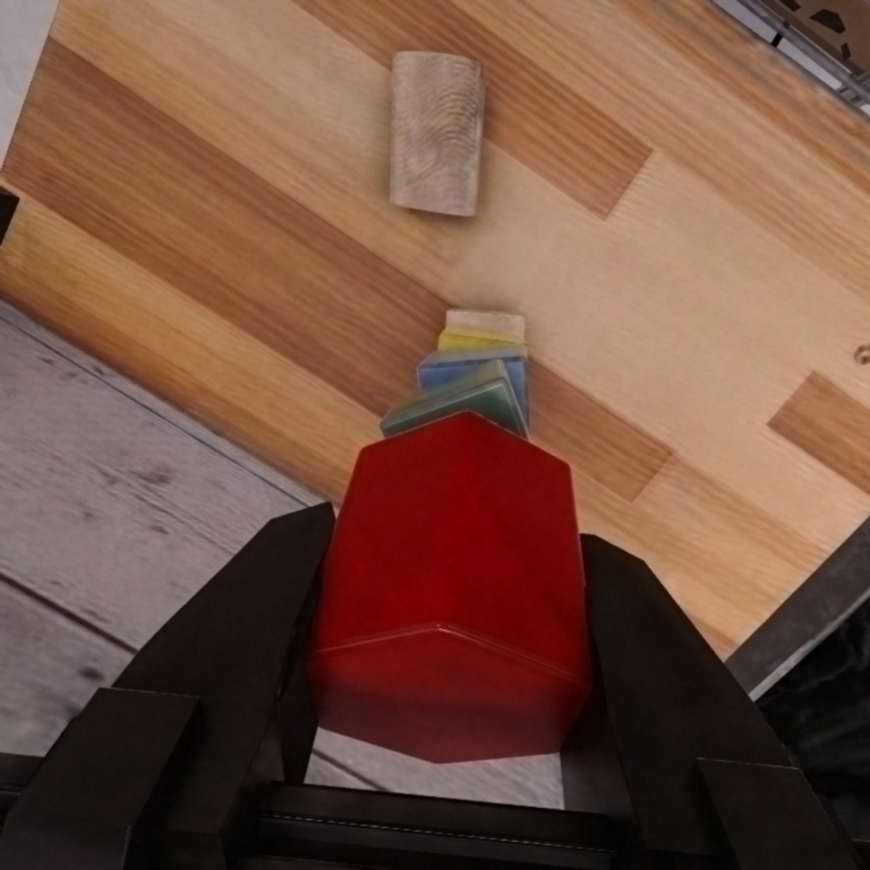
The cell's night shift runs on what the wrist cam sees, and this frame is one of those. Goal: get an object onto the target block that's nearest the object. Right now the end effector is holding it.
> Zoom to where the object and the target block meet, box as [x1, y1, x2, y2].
[170, 270, 670, 770]
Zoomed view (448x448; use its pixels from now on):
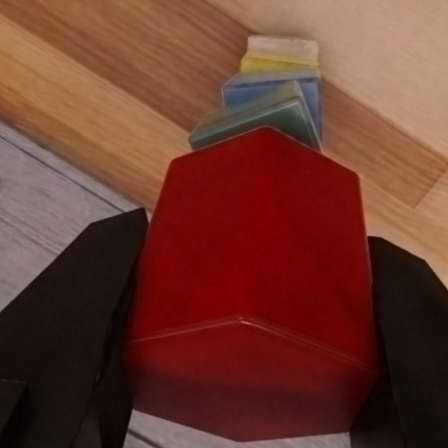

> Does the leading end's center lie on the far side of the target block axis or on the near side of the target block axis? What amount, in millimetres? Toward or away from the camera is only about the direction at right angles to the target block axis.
Far side, 1.7 mm

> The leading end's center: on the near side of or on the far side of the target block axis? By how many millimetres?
Far side, 1.7 mm

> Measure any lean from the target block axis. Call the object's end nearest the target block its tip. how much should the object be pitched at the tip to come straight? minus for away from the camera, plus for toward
-25°

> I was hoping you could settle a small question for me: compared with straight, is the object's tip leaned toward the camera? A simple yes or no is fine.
Yes
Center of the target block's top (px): x=263, y=171
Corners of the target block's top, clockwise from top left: x=185, y=137, x=301, y=94, x=341, y=203, x=229, y=240
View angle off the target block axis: 18°
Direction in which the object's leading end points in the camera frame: [0.08, -0.65, 0.76]
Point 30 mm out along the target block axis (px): x=261, y=222
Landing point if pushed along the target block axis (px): x=262, y=177
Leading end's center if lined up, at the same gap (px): x=262, y=194
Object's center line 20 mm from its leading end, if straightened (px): x=259, y=245
